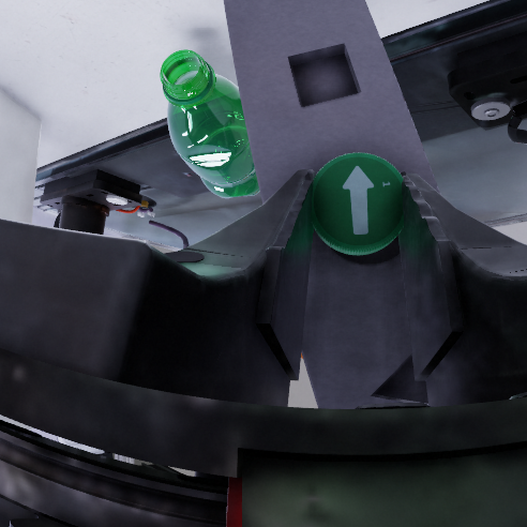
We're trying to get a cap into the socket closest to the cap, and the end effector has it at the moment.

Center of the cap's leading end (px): [357, 207]
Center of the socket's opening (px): [367, 216]
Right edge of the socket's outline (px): [416, 215]
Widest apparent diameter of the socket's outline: 99 px
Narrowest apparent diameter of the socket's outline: 94 px
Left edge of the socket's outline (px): [318, 215]
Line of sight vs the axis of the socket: 14°

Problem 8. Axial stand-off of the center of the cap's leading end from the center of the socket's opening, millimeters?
Can't tell exactly from nearly end-on: about 3 to 21 mm. A side view would settle it.
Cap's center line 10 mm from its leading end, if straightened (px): [358, 198]
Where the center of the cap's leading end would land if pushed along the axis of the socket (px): [356, 219]

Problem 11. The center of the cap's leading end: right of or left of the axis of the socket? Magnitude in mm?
3.8 mm left

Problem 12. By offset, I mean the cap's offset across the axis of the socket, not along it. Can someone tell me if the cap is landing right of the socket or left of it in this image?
It's landing left of it.

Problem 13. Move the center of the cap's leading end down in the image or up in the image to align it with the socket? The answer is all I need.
Up

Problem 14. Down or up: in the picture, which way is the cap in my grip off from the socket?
down

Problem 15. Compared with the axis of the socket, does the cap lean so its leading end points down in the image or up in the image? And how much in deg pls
6° up

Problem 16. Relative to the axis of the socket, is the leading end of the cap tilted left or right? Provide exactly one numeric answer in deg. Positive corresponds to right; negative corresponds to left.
0
